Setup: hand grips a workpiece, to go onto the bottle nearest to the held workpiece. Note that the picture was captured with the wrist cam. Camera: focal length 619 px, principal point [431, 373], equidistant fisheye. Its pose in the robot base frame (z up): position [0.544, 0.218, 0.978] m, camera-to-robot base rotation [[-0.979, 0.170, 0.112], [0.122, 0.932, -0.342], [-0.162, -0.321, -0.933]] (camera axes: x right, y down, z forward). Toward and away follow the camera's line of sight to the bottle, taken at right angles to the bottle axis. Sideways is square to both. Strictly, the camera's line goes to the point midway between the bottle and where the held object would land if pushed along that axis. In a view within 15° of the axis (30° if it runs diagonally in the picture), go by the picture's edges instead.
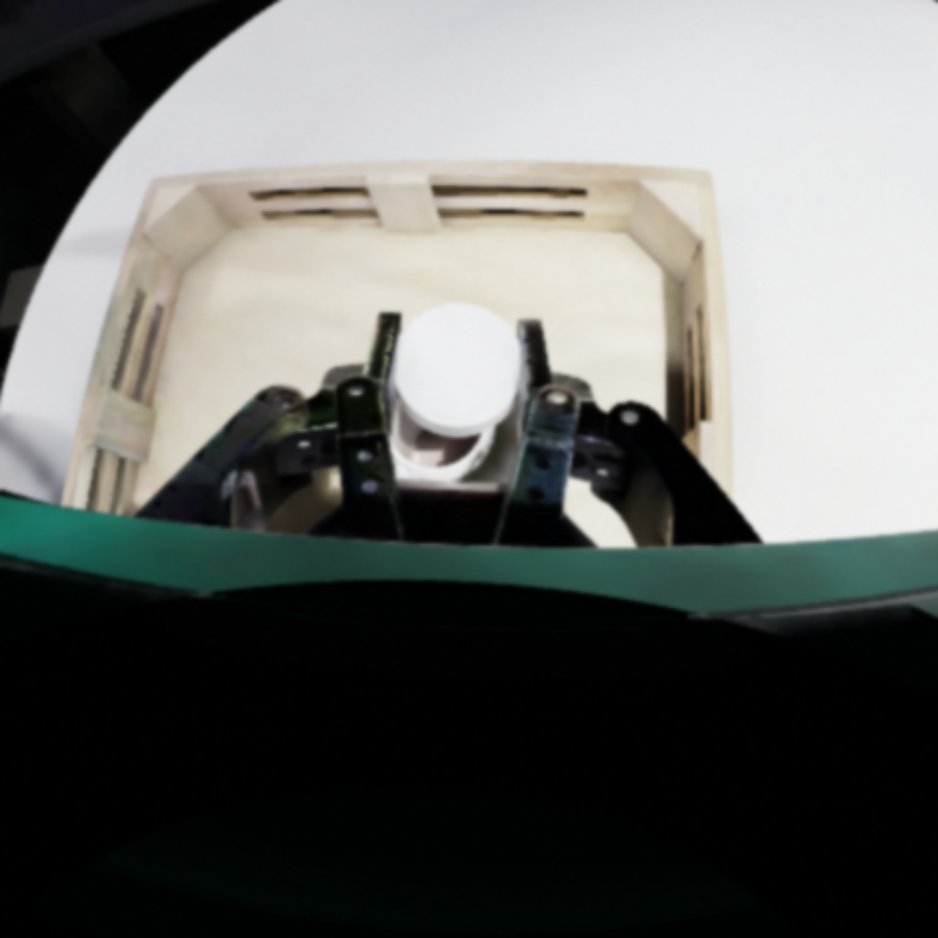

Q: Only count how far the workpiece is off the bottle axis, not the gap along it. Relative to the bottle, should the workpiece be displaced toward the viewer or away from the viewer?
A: Toward the viewer
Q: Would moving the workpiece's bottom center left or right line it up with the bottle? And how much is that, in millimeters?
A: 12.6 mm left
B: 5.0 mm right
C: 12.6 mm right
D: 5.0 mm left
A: A
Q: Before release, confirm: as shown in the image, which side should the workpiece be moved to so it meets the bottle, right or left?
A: Left
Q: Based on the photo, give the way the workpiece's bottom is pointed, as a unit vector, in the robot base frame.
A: [0.14, -0.02, -0.99]
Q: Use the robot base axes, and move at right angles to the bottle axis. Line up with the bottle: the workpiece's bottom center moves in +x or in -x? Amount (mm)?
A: 9.6 mm +x
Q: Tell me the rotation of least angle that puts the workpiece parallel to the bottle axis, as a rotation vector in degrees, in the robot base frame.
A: [1, 8, 0]
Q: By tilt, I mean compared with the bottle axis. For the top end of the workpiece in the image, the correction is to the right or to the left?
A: left
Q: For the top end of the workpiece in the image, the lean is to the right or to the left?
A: right
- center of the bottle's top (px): [434, 418]
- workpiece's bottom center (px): [457, 374]
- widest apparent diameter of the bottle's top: 110 px
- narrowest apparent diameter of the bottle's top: 104 px
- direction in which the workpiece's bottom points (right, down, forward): [0.02, 0.32, 0.95]
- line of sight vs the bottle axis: 17°
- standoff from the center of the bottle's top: 5.2 mm
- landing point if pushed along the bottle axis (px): [459, 379]
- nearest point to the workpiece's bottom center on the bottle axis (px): [432, 414]
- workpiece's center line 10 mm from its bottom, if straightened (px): [453, 363]
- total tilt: 8°
